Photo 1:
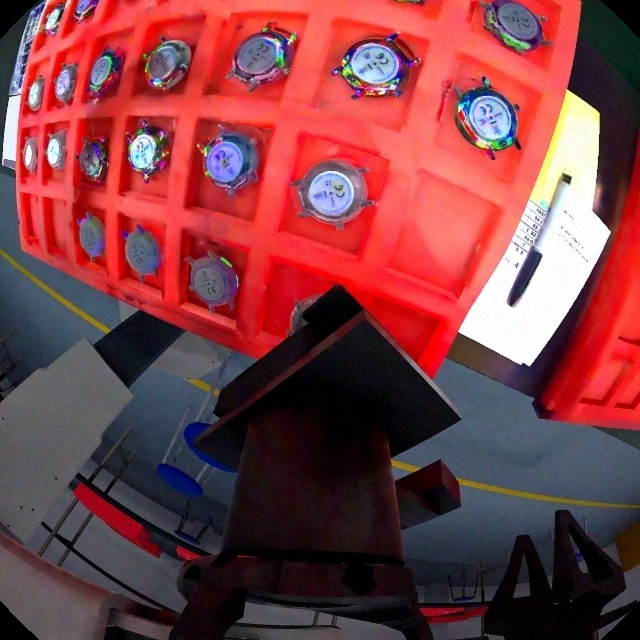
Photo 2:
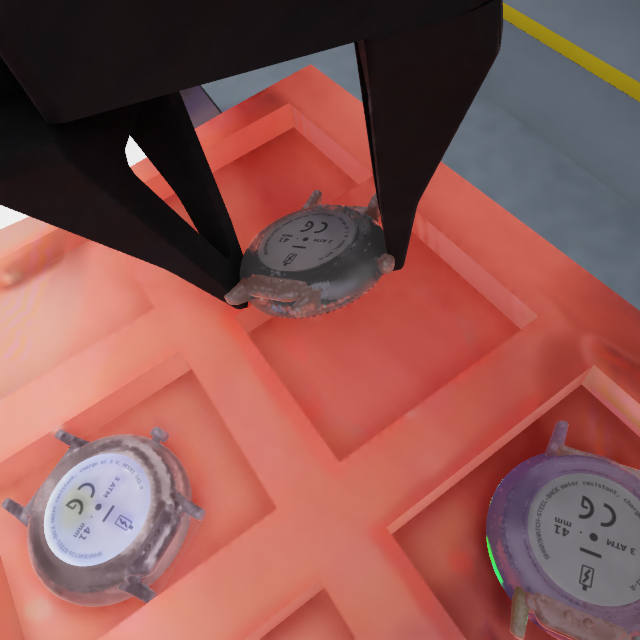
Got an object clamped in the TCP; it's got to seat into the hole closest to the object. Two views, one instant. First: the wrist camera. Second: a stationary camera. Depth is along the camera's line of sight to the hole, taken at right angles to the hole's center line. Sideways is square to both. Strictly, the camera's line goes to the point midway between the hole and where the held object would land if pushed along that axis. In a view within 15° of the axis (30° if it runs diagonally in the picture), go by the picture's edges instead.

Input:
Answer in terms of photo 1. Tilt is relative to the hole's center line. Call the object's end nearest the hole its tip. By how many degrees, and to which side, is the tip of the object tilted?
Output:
16° to the left
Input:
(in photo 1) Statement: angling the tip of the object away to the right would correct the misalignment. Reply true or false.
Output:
true
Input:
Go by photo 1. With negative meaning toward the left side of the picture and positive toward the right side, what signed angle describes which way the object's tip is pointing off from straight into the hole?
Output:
-16°
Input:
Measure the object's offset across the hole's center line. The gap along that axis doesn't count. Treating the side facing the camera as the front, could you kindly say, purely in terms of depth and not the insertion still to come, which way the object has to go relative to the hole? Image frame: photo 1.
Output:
Toward the back
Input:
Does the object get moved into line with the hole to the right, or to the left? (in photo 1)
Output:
left
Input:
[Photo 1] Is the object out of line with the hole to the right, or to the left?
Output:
right
